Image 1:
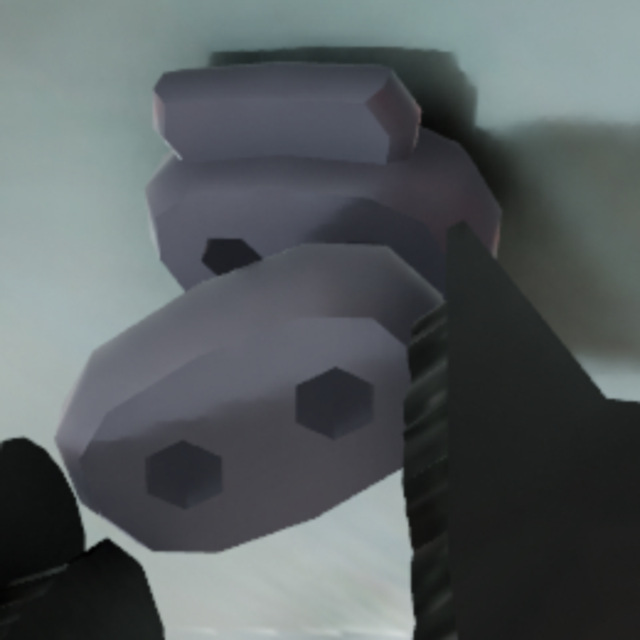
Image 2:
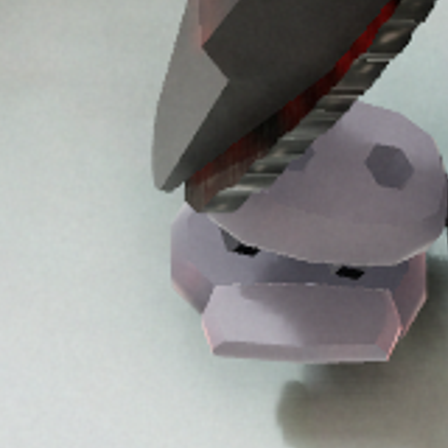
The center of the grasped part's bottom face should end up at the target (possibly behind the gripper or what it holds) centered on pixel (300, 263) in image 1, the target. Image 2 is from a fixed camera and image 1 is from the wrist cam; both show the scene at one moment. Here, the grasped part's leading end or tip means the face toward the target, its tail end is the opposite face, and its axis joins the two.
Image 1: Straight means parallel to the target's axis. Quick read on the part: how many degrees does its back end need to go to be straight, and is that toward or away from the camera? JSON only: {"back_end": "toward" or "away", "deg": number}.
{"back_end": "away", "deg": 21.8}
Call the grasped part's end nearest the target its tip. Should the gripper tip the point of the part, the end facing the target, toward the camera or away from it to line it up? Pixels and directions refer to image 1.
Toward the camera
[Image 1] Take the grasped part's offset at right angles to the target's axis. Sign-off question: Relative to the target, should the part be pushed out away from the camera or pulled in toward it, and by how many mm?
Out away from the camera, 1 mm
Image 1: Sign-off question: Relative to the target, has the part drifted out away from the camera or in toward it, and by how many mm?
In toward the camera, 1 mm
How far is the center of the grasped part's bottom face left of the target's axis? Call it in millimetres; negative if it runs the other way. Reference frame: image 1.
0
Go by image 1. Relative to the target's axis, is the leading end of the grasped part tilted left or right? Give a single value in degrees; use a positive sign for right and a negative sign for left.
-12.8
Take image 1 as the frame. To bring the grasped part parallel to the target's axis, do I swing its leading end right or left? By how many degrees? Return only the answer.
12.8° right
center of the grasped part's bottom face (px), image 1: (260, 362)
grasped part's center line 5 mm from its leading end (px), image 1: (259, 415)
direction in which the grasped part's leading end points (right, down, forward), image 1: [-0.06, -0.50, 0.87]
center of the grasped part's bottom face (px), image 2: (304, 198)
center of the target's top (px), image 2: (297, 243)
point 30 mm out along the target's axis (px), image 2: (291, 88)
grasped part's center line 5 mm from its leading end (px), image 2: (329, 170)
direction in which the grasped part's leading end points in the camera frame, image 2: [-0.41, 0.49, 0.77]
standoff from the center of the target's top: 8 mm
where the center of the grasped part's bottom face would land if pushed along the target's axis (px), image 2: (306, 240)
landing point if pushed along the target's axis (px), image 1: (308, 258)
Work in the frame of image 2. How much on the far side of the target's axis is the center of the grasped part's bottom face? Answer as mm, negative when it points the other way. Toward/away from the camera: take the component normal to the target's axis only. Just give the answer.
0
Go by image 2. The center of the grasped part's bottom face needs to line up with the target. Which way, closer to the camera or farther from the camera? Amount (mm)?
0 mm
